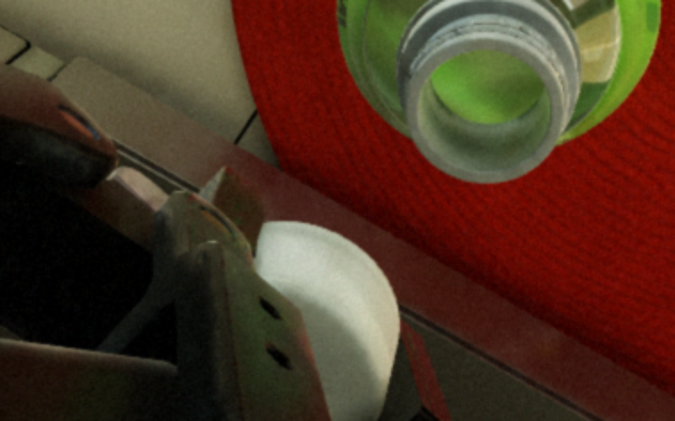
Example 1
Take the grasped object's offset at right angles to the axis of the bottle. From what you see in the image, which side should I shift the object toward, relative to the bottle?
The right
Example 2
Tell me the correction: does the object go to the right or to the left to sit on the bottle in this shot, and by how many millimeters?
To the right, 20 millimeters
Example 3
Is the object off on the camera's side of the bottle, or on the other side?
the other side
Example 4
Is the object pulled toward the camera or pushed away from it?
pushed
